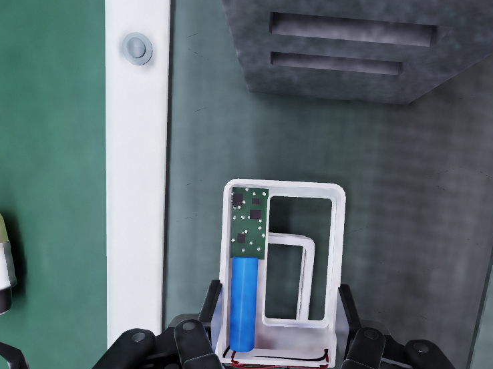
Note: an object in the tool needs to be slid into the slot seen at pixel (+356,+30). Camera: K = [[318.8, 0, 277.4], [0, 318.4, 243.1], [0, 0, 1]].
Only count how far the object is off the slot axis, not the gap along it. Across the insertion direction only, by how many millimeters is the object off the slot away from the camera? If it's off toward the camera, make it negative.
+31.0 mm

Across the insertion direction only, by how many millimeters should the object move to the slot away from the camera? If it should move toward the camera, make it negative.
-31.0 mm

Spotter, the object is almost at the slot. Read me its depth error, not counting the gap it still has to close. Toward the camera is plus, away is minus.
-31.0 mm

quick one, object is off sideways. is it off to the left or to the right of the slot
to the left

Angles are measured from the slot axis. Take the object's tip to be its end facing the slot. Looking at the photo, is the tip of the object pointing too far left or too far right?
It's pointing too far left.

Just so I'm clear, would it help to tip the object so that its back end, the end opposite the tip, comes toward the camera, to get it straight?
No

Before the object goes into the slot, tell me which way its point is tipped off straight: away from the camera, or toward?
Away
